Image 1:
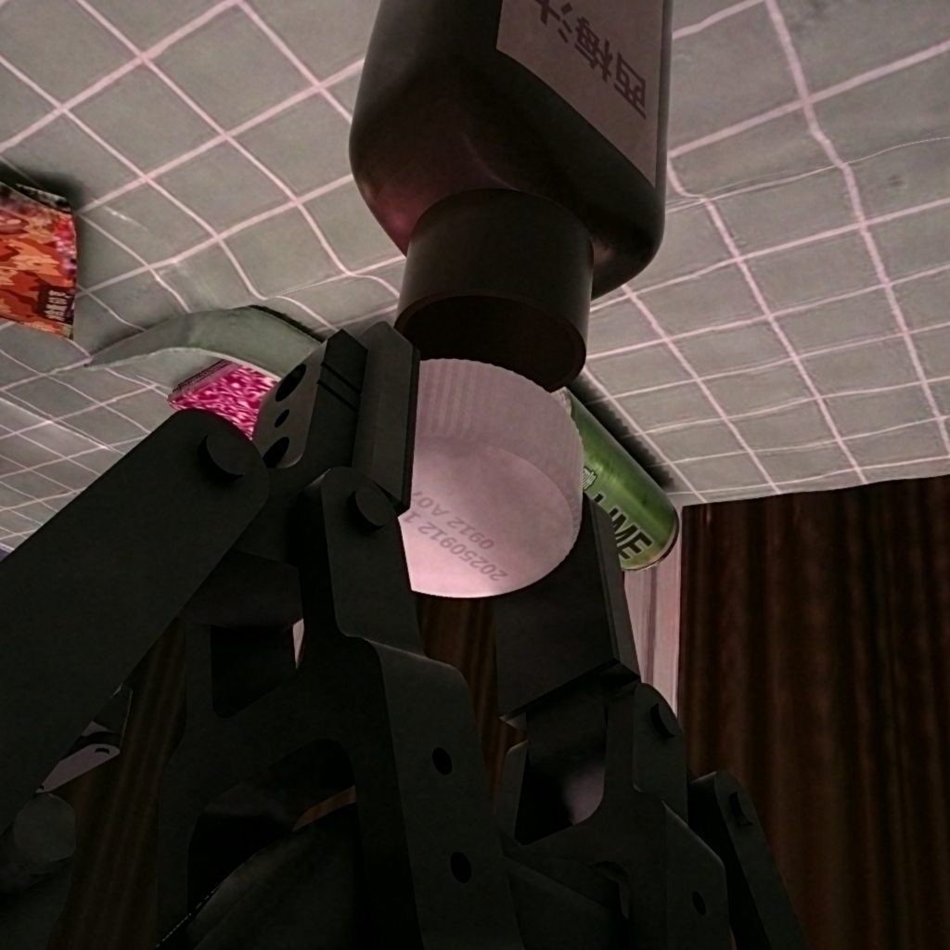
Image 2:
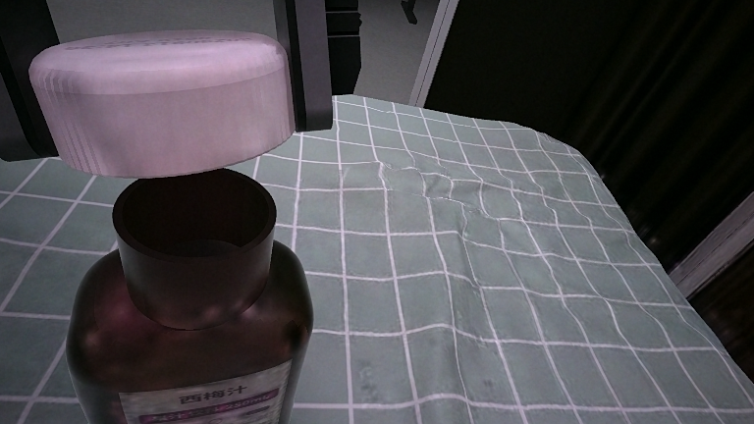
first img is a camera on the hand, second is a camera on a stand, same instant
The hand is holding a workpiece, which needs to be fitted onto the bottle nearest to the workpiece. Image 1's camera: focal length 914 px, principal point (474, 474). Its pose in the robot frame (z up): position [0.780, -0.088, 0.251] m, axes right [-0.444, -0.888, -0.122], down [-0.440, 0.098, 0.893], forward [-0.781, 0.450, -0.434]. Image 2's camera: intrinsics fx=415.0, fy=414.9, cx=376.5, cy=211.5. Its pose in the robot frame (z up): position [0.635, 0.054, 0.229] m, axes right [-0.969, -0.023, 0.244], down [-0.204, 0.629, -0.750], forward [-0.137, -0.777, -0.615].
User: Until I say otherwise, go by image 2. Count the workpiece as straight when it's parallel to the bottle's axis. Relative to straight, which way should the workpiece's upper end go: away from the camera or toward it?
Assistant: Its upper end should go toward the camera.
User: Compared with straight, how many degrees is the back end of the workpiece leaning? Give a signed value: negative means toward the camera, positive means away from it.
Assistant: +13°
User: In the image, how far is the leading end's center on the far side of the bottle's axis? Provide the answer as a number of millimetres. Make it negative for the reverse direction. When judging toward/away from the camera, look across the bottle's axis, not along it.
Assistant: -1.8
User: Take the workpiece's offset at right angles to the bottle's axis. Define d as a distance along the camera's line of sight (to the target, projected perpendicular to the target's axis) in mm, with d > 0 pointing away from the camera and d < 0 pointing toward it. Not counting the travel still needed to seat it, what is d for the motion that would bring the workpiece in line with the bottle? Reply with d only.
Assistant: 1.8
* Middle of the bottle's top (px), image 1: (488, 350)
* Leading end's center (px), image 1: (458, 453)
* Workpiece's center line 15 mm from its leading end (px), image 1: (448, 522)
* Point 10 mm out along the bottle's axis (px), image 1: (482, 398)
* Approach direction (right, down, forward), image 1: [0.12, -0.89, 0.43]
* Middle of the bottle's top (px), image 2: (200, 208)
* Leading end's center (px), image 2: (188, 133)
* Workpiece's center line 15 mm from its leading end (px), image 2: (168, 51)
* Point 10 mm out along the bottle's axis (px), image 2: (199, 173)
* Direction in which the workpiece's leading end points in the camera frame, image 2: [0.00, 0.86, 0.50]
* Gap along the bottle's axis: 21.0 mm
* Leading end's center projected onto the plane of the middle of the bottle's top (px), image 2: (191, 213)
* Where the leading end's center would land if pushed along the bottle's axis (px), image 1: (474, 348)
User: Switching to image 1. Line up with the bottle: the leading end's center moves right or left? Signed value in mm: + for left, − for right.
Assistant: -2.6
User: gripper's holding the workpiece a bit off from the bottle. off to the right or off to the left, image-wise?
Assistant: to the left
